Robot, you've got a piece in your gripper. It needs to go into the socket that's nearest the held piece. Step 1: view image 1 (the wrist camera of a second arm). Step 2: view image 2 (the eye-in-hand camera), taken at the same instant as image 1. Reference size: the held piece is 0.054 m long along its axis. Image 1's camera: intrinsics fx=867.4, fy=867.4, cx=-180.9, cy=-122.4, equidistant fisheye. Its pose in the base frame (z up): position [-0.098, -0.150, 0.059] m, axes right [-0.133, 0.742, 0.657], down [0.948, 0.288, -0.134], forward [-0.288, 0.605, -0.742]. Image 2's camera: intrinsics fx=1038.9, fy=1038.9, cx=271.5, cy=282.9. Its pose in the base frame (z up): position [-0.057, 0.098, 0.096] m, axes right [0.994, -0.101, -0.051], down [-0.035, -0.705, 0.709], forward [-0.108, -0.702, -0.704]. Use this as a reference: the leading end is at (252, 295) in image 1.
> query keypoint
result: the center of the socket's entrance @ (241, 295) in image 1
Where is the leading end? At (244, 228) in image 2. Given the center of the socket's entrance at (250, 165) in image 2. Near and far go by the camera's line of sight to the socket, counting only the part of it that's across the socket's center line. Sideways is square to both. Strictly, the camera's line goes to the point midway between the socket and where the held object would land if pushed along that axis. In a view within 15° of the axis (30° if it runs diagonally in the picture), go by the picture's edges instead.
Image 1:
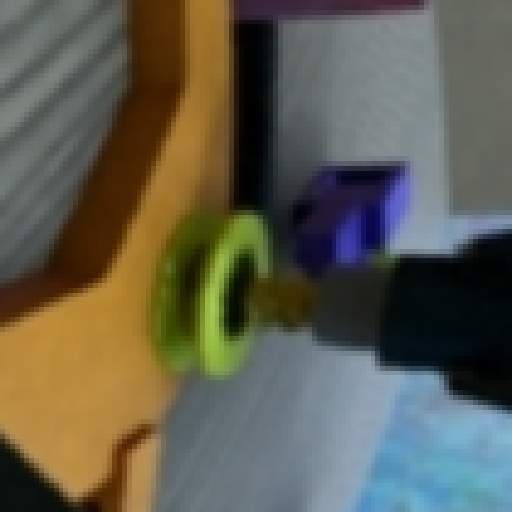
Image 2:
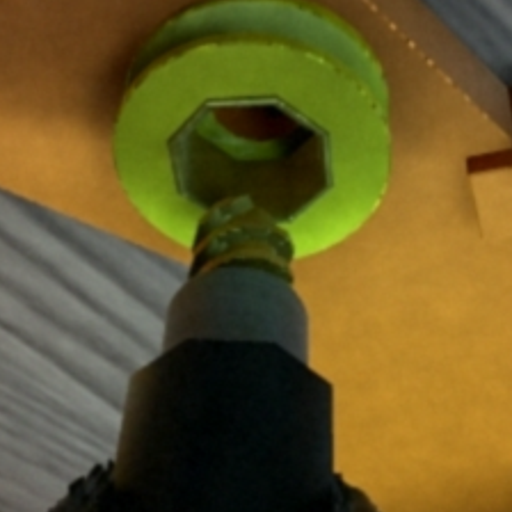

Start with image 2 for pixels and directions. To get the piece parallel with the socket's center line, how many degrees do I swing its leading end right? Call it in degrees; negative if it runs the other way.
1
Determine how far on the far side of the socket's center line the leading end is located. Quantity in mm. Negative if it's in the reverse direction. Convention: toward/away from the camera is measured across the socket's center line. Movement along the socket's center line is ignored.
6.2
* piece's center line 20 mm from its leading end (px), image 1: (351, 306)
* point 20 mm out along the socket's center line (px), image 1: (335, 304)
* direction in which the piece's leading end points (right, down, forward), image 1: [-0.66, 0.11, 0.74]
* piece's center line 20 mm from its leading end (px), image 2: (235, 349)
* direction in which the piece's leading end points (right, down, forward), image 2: [0.03, -0.70, 0.71]
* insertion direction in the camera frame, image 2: [0.05, -0.71, 0.70]
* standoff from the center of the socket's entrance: 4.6 mm
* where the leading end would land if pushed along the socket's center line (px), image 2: (247, 203)
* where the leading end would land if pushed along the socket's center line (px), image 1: (230, 293)
